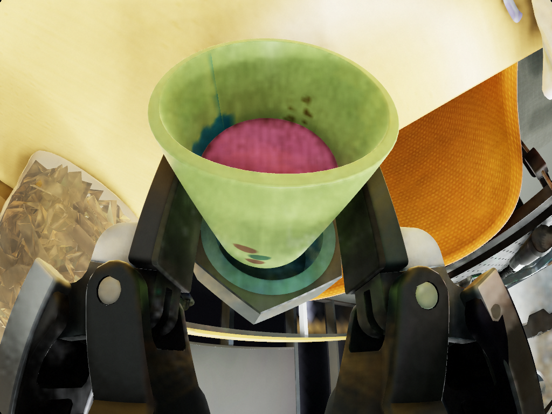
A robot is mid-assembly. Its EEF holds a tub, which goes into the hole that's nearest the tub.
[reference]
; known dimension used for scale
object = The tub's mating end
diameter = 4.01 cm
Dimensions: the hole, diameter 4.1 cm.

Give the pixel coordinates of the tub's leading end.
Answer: (265, 220)

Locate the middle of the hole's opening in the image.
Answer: (270, 226)

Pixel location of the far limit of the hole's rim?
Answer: (280, 186)

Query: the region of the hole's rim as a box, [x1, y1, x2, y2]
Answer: [214, 184, 323, 280]

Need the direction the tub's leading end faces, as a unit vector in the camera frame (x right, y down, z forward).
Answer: [-0.07, 0.48, 0.87]

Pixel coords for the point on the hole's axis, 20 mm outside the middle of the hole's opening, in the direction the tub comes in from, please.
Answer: (279, 193)

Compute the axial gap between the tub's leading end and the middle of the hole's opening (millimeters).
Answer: 2.7 mm

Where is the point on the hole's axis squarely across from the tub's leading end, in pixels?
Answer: (271, 223)

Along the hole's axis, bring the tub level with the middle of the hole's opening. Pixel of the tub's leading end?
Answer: (264, 224)

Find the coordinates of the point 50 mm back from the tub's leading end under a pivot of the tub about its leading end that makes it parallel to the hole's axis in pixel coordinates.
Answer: (295, 93)

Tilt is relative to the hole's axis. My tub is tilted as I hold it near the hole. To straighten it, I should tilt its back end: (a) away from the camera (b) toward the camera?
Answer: a

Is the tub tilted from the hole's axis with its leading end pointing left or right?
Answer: right

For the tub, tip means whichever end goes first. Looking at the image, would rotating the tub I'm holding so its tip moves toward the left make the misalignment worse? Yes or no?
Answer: No
